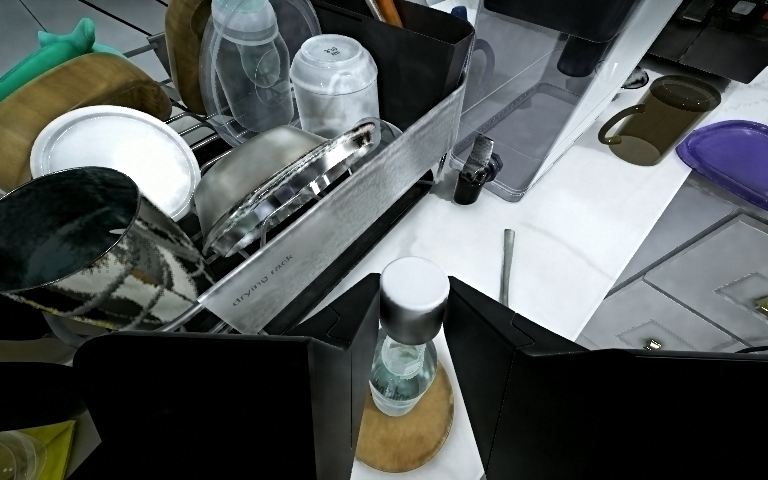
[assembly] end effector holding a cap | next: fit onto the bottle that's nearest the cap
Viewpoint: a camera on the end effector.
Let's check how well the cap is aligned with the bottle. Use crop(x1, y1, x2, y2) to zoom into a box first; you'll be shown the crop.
crop(330, 260, 480, 410)
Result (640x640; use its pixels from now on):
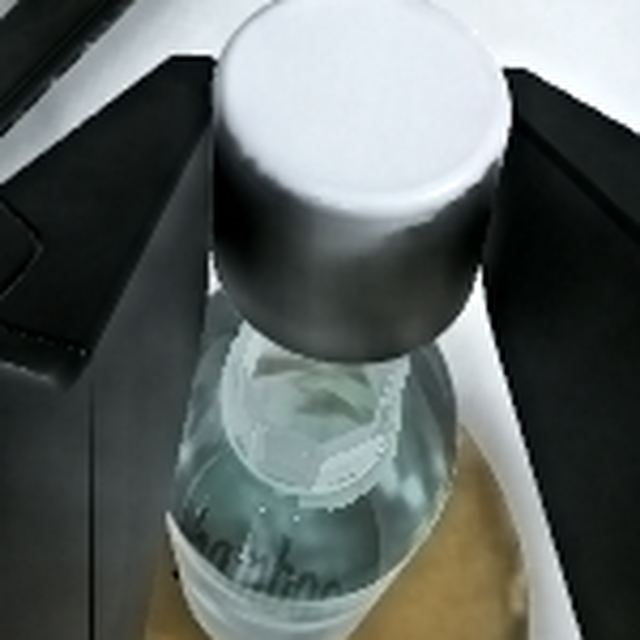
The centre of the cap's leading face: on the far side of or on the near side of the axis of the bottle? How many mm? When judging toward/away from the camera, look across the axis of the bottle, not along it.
Far side, 4.8 mm
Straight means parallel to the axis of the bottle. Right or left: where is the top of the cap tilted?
left
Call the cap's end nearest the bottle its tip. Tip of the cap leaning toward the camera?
Yes
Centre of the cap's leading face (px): (343, 242)
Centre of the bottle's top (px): (319, 361)
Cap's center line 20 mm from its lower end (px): (360, 92)
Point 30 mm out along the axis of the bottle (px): (342, 261)
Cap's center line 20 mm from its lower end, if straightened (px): (364, 149)
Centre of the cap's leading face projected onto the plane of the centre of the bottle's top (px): (327, 313)
